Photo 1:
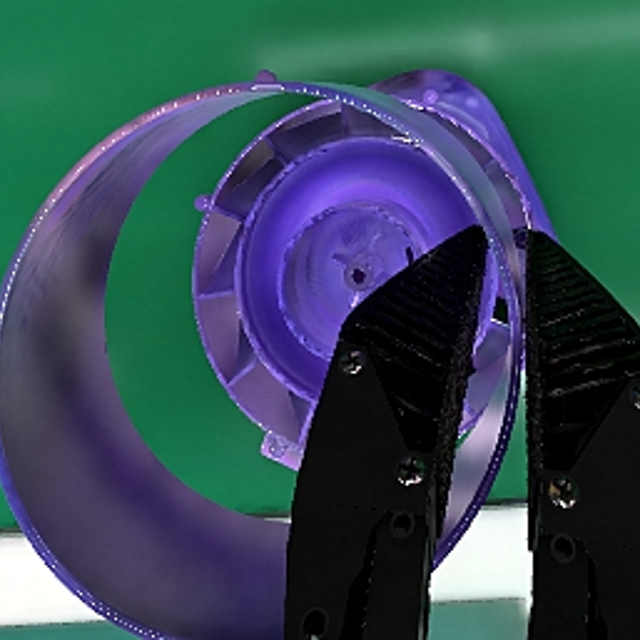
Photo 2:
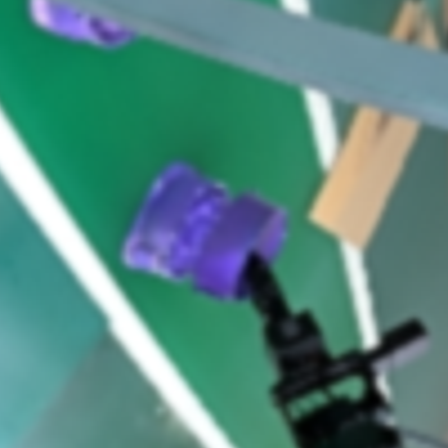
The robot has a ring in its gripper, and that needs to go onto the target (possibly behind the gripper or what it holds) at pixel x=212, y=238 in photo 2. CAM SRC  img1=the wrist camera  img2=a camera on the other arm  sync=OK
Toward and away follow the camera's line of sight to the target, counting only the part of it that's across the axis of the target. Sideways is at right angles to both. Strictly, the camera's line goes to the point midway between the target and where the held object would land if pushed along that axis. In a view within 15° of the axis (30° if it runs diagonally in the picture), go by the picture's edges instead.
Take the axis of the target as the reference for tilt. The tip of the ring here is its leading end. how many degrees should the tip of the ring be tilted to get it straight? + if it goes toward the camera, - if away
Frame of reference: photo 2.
-4°

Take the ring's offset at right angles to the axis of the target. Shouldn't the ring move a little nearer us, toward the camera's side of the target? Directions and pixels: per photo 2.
No

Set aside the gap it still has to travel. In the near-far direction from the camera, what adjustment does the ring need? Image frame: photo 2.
Move it farther from the camera.

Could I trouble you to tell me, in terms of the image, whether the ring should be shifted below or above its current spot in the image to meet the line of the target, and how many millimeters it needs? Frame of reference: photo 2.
Below, 4 mm

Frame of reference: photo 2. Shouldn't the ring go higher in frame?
No
